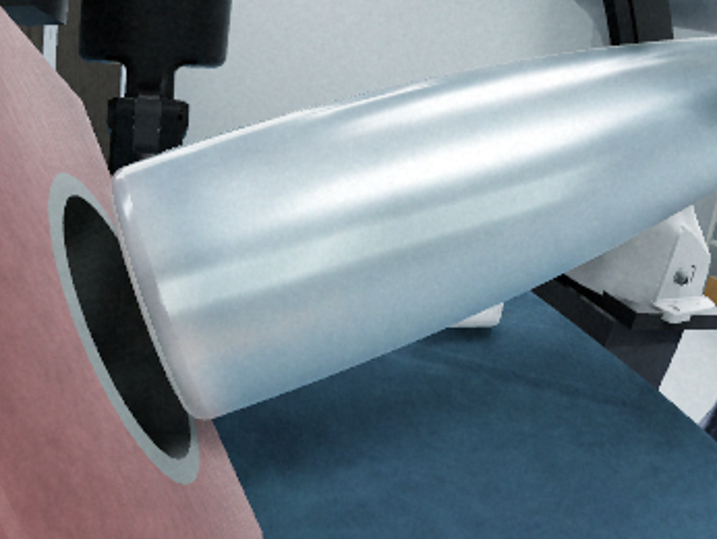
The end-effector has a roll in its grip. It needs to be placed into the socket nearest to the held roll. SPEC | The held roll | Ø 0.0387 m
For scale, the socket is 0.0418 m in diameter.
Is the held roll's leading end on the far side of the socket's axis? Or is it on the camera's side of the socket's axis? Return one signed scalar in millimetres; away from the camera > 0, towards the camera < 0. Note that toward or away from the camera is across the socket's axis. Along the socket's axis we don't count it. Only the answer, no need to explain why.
-0.7

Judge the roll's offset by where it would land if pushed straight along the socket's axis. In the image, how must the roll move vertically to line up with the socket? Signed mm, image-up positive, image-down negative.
-2.5 mm

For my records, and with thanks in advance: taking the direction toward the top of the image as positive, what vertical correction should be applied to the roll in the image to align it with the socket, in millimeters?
-2.5 mm

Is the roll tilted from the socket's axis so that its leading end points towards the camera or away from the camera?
Towards

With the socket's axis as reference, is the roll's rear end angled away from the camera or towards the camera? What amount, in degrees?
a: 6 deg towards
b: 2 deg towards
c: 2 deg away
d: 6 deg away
d

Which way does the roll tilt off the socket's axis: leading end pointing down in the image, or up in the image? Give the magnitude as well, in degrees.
4 deg up
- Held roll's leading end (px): [149, 299]
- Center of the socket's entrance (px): [133, 324]
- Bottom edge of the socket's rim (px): [189, 450]
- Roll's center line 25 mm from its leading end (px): [308, 243]
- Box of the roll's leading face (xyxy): [104, 176, 192, 422]
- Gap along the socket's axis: 3.9 mm
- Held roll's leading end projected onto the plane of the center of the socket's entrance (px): [125, 309]
